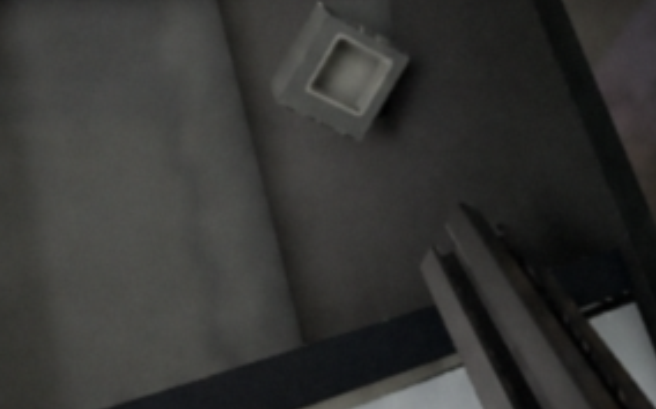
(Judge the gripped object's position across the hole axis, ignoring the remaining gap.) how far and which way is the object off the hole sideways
4 mm right

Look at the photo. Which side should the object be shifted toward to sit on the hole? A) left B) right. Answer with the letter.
A

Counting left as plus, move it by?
4 mm

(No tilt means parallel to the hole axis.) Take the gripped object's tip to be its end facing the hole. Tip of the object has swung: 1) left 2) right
2

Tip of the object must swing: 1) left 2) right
1

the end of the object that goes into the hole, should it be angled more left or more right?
left

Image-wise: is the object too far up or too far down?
Too far down

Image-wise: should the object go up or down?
Up

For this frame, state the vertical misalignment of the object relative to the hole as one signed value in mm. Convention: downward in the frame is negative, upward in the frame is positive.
-12 mm

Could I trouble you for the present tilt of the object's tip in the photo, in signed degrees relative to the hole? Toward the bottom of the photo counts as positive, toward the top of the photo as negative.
+4°

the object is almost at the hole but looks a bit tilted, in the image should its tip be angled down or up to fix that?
its tip should be angled up.
